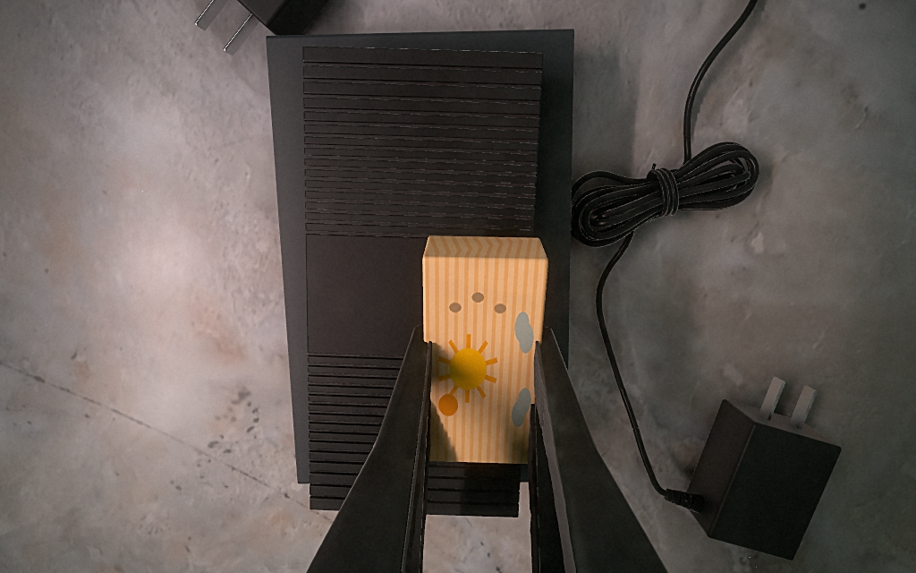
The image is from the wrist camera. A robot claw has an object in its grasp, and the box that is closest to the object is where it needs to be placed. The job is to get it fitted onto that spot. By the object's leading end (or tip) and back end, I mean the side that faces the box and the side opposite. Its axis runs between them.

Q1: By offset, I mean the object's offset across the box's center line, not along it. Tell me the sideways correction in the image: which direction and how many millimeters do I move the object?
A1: Left, 18.5 mm

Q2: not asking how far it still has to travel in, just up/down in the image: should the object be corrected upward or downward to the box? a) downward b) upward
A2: b

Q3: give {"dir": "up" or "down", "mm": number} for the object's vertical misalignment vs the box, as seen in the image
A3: {"dir": "down", "mm": 8.4}

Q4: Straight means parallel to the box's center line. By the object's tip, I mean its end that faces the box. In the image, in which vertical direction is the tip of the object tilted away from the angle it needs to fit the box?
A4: Up

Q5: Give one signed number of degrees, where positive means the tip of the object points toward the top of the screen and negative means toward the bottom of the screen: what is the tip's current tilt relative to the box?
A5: 14
